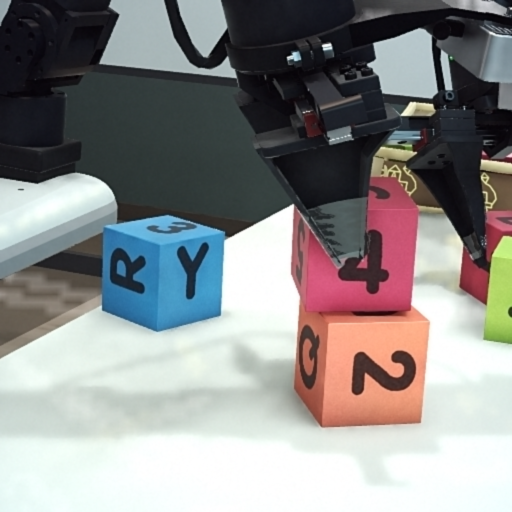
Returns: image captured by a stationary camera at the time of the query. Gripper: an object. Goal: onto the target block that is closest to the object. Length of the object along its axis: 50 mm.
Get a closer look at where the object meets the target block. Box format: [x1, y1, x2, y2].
[210, 130, 480, 400]
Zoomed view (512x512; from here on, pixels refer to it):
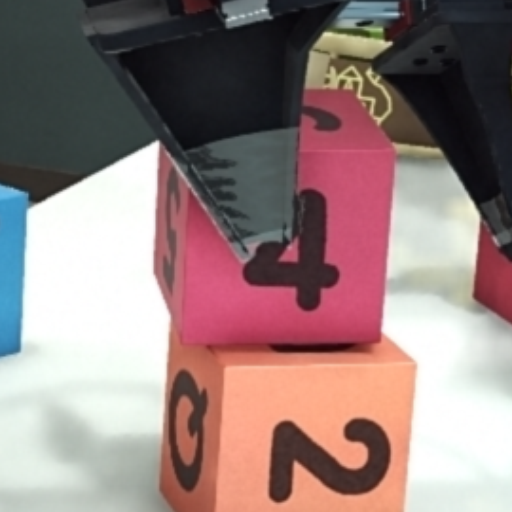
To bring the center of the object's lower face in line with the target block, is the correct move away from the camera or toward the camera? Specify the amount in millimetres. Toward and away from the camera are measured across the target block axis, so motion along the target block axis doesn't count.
Toward, 7.9 mm
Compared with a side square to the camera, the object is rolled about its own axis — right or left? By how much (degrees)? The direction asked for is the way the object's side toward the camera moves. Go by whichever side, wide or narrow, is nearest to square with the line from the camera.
Right, 12°
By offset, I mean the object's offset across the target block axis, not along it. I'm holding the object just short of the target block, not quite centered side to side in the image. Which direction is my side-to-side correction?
Rightward.
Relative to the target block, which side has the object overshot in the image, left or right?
Left
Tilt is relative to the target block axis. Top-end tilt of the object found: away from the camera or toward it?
The top end is tilted 5° toward the camera.
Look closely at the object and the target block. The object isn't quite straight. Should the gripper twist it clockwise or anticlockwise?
anticlockwise
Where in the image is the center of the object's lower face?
(263, 306)
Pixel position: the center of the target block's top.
(290, 333)
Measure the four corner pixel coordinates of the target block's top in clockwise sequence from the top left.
(169, 305), (351, 302), (419, 362), (224, 367)
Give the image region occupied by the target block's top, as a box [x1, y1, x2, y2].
[169, 302, 419, 367]
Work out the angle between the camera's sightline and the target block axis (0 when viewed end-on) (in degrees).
73°
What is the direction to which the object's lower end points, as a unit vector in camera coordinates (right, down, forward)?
[-0.03, 0.94, 0.34]
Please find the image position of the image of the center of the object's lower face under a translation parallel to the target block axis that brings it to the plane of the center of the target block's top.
(262, 321)
